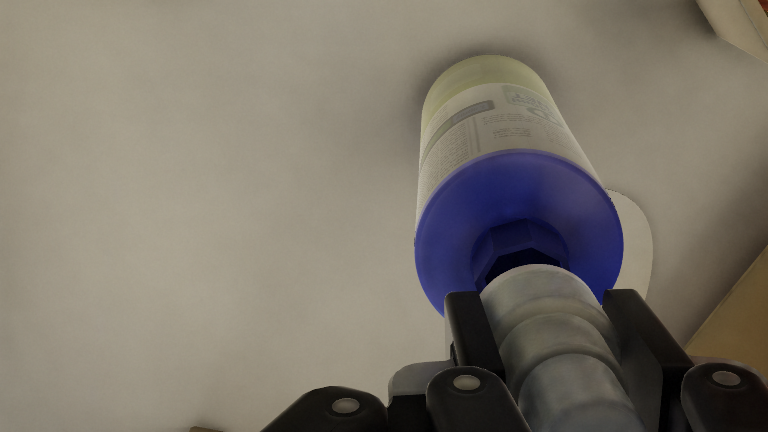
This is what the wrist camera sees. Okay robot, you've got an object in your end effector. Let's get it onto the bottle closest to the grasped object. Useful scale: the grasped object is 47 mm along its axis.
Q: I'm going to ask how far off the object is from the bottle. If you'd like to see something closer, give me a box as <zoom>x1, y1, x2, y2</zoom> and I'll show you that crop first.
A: <zoom>430, 162, 700, 432</zoom>
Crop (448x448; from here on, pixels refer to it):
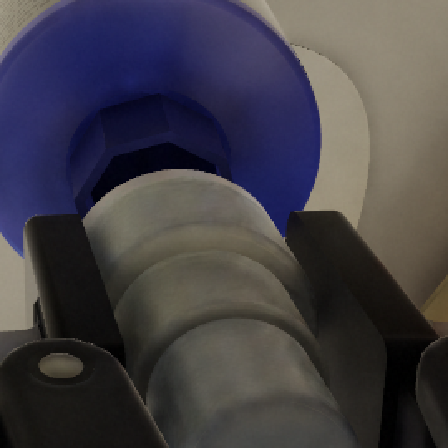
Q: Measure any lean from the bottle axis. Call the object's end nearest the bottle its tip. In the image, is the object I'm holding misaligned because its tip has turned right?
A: No
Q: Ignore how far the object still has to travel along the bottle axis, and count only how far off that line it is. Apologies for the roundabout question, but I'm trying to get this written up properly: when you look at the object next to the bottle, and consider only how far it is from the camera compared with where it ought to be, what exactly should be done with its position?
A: Move it closer to the camera
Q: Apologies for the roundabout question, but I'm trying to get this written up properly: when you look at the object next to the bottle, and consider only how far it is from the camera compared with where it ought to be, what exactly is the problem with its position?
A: It's too far from the camera
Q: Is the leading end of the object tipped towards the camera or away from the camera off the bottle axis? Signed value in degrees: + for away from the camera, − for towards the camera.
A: 5
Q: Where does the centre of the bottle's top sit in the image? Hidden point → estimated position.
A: (157, 208)
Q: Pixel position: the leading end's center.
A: (172, 271)
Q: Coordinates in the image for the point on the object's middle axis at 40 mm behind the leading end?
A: (248, 436)
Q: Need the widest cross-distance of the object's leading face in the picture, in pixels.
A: 220 px
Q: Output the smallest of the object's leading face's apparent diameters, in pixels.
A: 199 px
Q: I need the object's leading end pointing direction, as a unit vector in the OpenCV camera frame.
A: [-0.01, -0.28, 0.96]
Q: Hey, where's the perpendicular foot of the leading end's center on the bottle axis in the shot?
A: (168, 254)
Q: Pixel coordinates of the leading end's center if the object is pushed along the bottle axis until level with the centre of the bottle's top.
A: (162, 225)
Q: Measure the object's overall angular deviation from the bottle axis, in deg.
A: 7°
